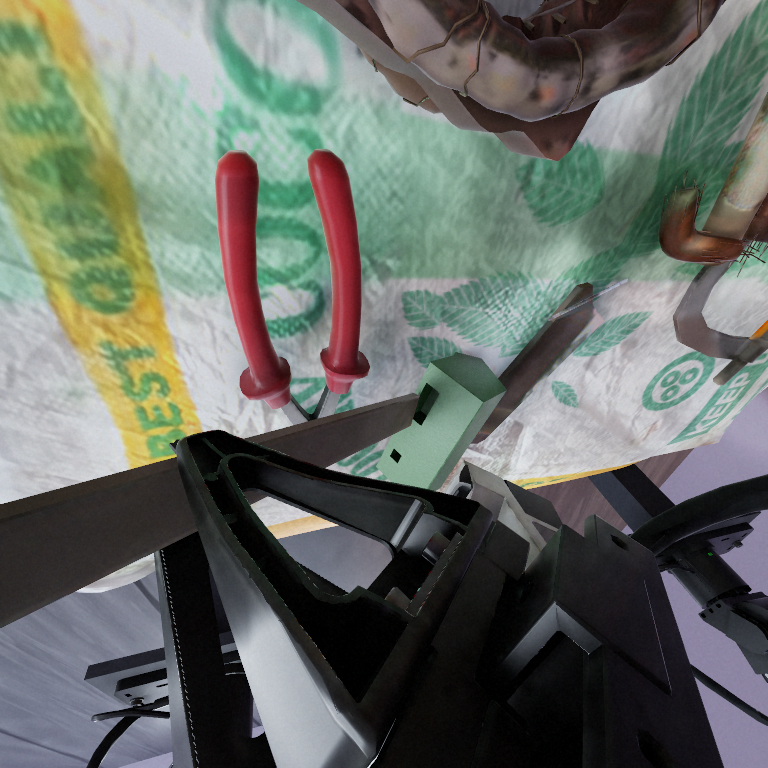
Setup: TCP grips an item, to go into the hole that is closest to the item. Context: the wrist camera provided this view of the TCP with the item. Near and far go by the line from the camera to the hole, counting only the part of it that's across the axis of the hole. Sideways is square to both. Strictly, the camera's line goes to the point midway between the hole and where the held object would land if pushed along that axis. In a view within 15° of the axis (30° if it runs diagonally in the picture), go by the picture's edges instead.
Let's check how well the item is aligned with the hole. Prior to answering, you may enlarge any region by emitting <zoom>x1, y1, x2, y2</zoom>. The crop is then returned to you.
<zoom>300, 320, 460, 480</zoom>
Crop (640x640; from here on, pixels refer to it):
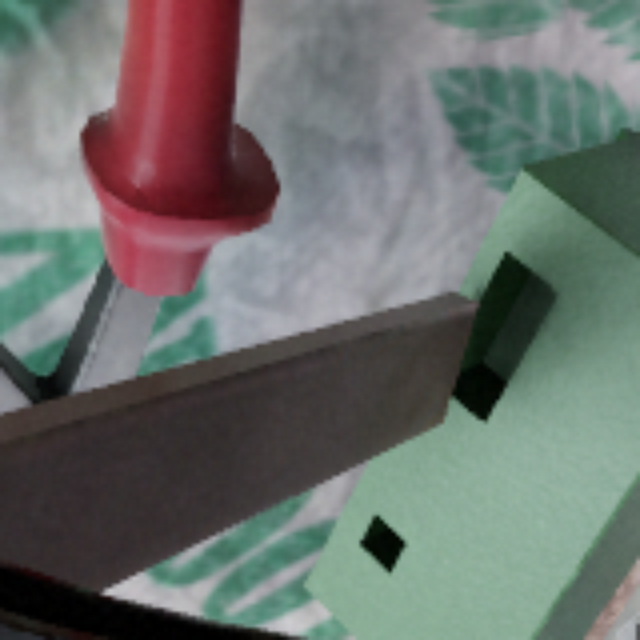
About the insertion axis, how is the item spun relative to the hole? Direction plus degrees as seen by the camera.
CCW 15°
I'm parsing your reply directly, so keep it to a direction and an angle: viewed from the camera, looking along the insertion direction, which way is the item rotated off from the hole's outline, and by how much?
counterclockwise 15°
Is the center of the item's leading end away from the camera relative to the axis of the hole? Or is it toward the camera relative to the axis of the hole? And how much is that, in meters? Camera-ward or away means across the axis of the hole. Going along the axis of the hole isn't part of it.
away, 0.0057 m
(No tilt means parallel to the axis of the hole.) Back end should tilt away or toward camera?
away
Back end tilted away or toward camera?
toward
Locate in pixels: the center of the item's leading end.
(449, 358)
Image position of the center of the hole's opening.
(495, 339)
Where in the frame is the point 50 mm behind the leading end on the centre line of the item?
(280, 425)
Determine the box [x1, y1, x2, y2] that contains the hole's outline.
[435, 250, 559, 425]
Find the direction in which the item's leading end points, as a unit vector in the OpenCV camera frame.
[0.49, -0.10, 0.87]
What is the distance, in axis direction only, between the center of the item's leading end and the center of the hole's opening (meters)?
0.0052 m
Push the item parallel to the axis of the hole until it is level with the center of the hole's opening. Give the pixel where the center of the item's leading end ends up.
(468, 350)
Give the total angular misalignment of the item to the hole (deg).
11°
